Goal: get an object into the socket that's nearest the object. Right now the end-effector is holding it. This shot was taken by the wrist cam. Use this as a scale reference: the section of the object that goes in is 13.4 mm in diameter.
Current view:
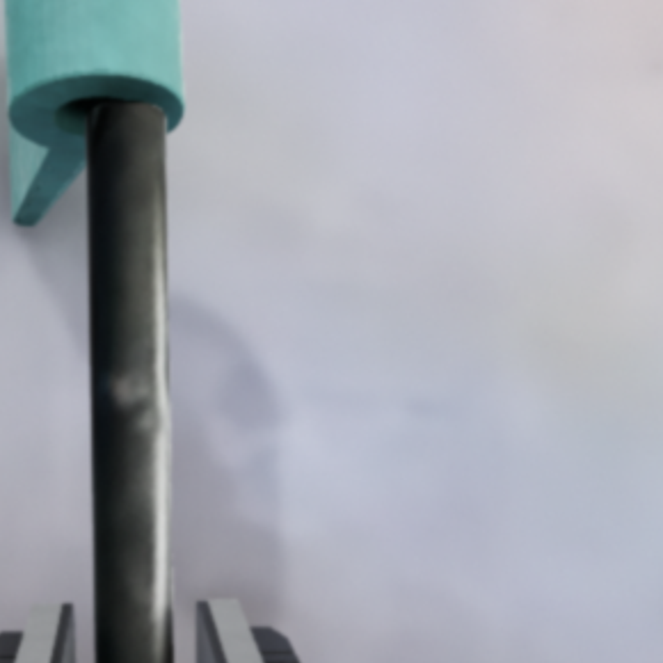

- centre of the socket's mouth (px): x=96, y=117
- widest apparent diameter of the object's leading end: 81 px
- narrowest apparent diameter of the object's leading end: 30 px
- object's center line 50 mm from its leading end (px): x=130, y=418
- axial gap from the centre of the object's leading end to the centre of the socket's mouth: 1.6 mm
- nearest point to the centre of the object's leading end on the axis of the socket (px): x=97, y=126
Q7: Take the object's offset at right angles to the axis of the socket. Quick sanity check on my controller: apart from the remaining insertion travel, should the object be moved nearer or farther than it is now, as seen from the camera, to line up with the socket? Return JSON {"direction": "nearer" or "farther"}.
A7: {"direction": "farther"}
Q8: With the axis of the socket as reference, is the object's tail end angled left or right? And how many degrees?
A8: left, 1.3°
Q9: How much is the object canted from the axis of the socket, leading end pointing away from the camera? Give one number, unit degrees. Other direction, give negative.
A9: -4.4
